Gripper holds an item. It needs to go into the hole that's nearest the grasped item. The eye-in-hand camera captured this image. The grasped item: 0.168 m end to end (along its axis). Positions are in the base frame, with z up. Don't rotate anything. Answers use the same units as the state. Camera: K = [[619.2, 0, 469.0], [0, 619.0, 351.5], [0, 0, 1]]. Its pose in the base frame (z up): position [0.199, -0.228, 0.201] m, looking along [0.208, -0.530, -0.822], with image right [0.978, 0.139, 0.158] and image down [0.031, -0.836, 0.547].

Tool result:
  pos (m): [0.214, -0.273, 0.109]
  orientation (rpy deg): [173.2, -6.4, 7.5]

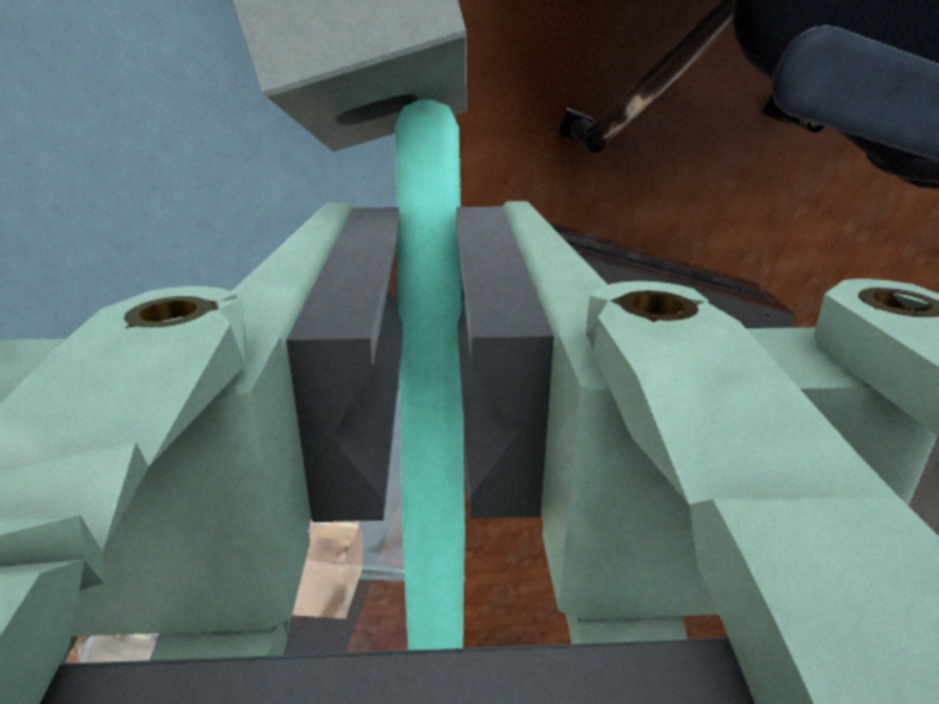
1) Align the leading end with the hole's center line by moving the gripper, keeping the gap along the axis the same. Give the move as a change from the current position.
[-0.008, -0.003, 0.000]
